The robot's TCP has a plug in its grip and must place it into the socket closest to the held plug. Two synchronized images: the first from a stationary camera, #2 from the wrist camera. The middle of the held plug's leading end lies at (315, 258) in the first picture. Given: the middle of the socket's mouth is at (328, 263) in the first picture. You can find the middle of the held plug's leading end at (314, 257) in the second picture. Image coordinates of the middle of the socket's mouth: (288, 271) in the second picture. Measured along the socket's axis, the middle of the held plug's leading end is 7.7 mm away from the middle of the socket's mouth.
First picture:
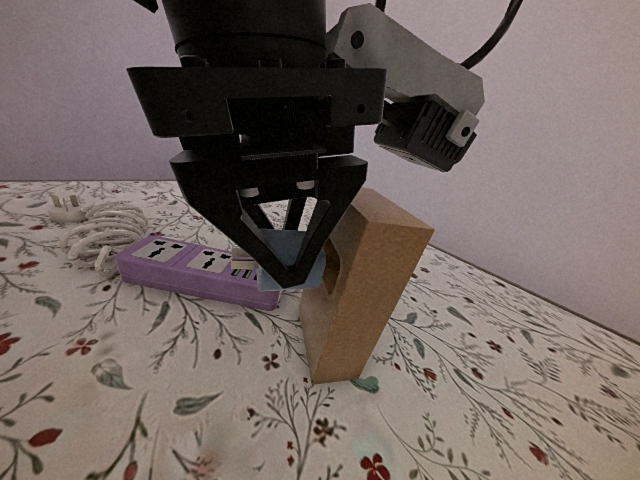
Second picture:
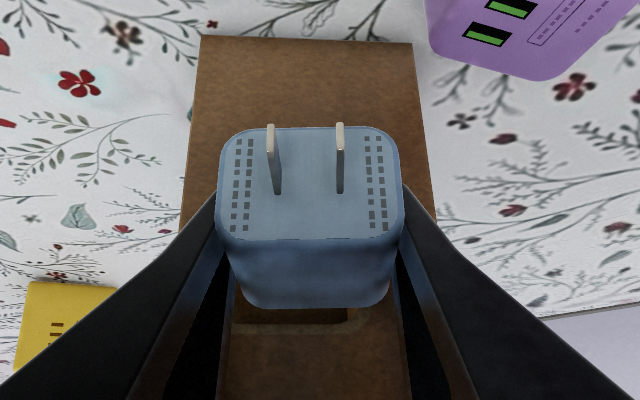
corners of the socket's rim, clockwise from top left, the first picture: (326, 231), (342, 262), (330, 300), (317, 264)
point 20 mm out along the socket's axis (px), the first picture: (299, 262)
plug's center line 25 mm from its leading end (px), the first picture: (280, 258)
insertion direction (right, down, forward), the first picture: [0.95, 0.08, 0.29]
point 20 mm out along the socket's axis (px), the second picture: (290, 240)
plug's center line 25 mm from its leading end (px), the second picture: (311, 213)
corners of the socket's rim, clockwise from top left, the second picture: (220, 222), (355, 224), (361, 324), (212, 324)
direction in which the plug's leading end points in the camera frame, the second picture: [0.02, 0.49, 0.87]
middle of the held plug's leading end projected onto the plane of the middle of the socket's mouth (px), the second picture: (313, 268)
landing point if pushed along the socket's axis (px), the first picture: (325, 259)

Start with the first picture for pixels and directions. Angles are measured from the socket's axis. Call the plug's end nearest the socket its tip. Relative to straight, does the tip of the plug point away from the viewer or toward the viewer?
away

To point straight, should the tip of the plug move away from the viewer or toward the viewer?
toward

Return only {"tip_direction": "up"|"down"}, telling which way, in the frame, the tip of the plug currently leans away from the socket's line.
{"tip_direction": "up"}

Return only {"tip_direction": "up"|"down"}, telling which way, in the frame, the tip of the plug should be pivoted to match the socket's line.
{"tip_direction": "down"}

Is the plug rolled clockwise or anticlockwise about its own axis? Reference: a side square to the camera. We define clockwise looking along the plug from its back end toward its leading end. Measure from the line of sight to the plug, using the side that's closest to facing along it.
clockwise

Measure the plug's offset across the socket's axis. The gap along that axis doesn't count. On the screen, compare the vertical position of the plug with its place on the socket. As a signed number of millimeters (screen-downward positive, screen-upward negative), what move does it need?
+3.1 mm

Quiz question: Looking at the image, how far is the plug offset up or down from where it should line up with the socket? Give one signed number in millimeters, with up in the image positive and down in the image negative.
+3.1 mm

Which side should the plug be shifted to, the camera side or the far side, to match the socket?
The camera side, 6.3 mm.

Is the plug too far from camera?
Yes

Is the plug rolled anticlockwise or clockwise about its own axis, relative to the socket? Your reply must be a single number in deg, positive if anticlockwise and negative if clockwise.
-1
